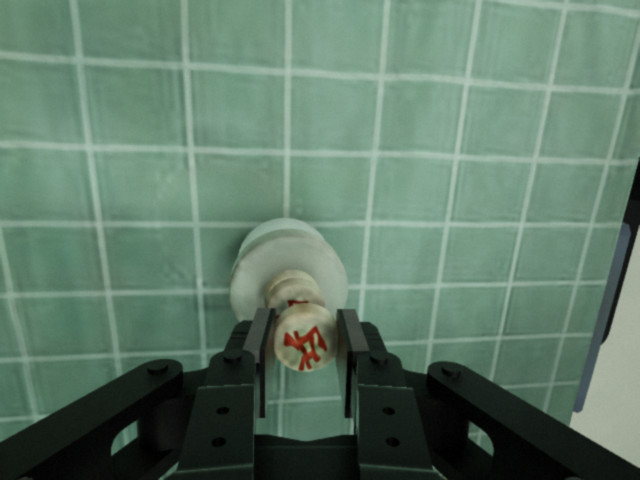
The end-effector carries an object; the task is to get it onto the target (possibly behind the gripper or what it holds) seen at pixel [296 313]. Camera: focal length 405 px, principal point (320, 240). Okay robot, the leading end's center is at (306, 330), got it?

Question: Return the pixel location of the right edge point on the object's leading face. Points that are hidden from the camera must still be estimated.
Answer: (337, 325)
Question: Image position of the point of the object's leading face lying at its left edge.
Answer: (274, 335)
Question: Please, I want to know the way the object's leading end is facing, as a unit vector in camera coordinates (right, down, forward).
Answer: [-0.03, -0.30, 0.95]
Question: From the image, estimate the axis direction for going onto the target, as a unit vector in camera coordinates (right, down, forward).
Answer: [-0.15, -0.30, 0.94]
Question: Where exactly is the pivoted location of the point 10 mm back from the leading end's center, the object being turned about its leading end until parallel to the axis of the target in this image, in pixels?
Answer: (309, 344)
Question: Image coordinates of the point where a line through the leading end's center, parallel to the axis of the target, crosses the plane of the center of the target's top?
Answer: (302, 316)
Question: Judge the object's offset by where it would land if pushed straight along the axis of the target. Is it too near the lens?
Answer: No
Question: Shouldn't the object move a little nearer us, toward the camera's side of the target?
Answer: Yes
